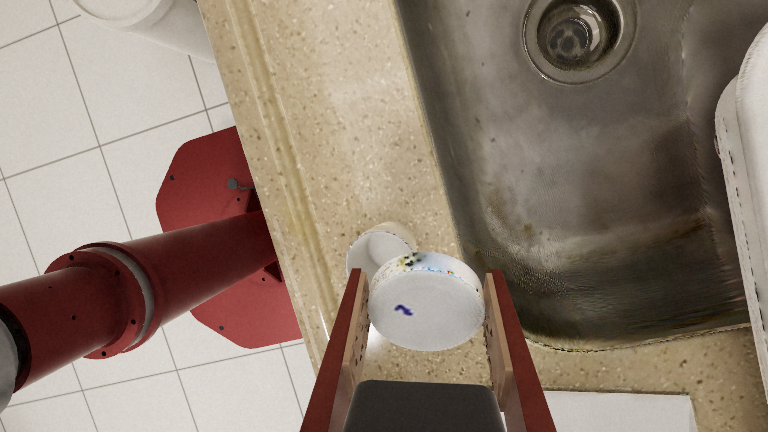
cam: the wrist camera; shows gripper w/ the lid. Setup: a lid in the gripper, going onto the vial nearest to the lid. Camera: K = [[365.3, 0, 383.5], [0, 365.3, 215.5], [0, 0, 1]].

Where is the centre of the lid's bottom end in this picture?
[425, 294]

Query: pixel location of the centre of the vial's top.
[380, 265]

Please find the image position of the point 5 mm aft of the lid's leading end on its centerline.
[425, 304]

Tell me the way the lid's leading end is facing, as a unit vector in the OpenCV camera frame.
[0.09, -0.54, 0.84]

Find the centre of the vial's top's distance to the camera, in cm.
19.8 cm

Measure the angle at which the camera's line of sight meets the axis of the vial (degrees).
17

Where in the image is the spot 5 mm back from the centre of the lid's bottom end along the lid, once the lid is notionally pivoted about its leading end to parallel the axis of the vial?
[425, 299]

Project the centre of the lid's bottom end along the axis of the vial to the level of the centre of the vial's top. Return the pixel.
[427, 260]

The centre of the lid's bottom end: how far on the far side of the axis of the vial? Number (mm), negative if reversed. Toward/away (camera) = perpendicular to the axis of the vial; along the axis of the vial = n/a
-10

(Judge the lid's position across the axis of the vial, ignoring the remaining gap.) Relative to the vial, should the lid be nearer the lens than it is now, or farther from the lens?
Farther

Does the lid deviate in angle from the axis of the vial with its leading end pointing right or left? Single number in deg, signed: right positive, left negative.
-8

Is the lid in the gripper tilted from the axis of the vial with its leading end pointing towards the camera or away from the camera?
towards

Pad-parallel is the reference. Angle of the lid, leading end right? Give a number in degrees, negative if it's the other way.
0
